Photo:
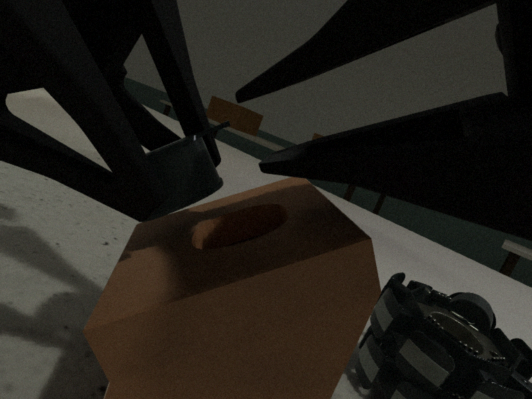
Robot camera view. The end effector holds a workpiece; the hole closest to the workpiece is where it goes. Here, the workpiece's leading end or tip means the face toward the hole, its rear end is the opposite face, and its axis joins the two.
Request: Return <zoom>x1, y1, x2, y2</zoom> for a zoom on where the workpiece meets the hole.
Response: <zoom>40, 50, 340, 350</zoom>
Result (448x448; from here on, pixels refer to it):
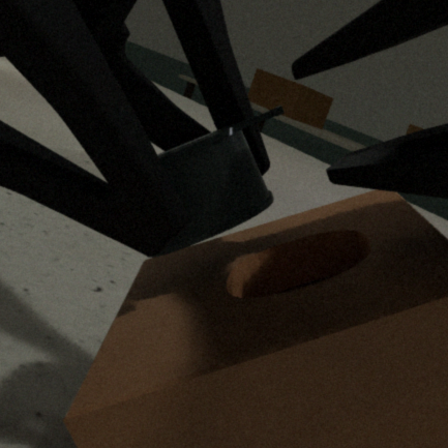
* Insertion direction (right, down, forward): [0.26, 0.91, 0.33]
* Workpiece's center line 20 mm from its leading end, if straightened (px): [183, 147]
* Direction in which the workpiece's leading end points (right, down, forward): [0.36, 0.89, 0.27]
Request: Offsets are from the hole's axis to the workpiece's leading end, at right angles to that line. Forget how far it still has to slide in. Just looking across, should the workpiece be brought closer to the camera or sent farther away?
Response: closer
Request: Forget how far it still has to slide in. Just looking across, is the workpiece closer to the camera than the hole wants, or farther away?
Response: farther away
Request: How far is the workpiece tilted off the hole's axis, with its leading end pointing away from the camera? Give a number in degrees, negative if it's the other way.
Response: -4
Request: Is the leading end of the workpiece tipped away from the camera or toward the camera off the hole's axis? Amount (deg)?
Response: Toward, 4°
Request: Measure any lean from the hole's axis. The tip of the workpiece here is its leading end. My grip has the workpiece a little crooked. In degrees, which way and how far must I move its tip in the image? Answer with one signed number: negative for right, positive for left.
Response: 6°
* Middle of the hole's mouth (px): [298, 260]
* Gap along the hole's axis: 9.9 mm
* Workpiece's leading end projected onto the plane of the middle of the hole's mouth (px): [225, 260]
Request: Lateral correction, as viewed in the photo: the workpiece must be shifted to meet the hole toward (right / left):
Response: Right
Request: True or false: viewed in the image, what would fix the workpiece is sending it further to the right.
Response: True
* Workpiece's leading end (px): [211, 225]
